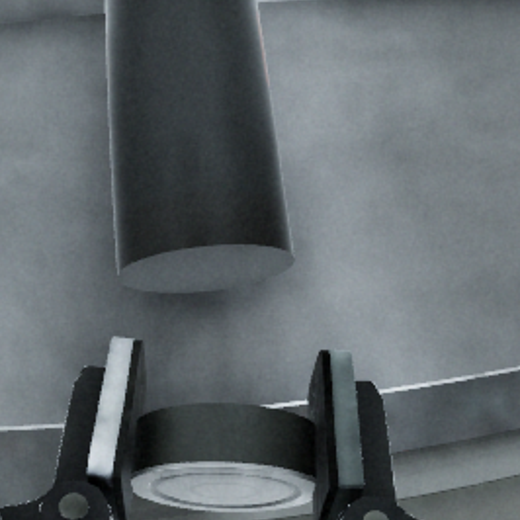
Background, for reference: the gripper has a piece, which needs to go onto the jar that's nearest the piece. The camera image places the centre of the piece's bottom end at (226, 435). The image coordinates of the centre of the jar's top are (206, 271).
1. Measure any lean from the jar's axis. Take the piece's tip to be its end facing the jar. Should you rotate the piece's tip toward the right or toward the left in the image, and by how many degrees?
Toward the left, 8°
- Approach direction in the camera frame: [-0.12, -0.93, 0.35]
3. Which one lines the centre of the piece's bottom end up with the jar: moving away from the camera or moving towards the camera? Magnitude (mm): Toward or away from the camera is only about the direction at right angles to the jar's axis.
0.0 mm
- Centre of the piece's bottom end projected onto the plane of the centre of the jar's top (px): (208, 271)
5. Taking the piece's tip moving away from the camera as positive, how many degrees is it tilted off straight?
16°
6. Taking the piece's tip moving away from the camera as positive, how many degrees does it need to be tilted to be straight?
-16°
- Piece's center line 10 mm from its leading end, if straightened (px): (232, 480)
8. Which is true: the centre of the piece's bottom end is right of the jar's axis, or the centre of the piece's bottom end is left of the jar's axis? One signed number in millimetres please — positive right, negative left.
0.4
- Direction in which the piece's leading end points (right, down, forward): [0.02, -0.80, 0.61]
